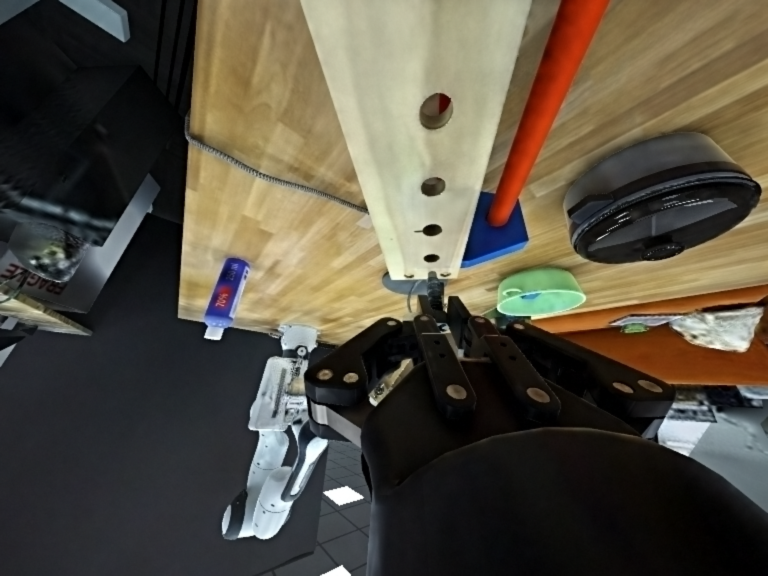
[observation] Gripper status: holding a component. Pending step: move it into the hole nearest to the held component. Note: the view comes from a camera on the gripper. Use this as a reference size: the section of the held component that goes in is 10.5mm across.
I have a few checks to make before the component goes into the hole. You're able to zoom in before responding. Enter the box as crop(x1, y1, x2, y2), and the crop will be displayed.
crop(380, 220, 480, 320)
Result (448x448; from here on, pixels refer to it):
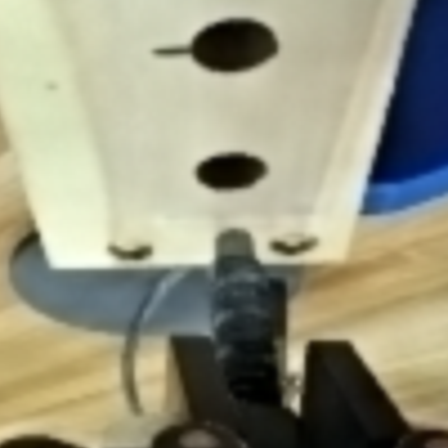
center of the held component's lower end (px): (233, 239)
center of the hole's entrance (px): (230, 172)
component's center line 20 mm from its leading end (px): (241, 325)
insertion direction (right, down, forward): [0.05, -0.92, 0.40]
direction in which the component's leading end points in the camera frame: [0.05, -0.81, 0.58]
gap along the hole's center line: 17 mm
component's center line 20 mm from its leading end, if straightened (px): (236, 337)
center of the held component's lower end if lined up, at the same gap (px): (232, 247)
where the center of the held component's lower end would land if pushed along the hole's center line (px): (230, 163)
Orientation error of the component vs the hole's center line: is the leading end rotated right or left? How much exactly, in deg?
2.9° left
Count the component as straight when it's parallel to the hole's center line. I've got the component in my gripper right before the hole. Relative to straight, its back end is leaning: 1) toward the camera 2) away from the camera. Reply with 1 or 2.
1
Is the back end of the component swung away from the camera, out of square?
No
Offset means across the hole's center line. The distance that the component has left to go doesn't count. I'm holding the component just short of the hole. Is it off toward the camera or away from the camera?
It's off toward the camera.
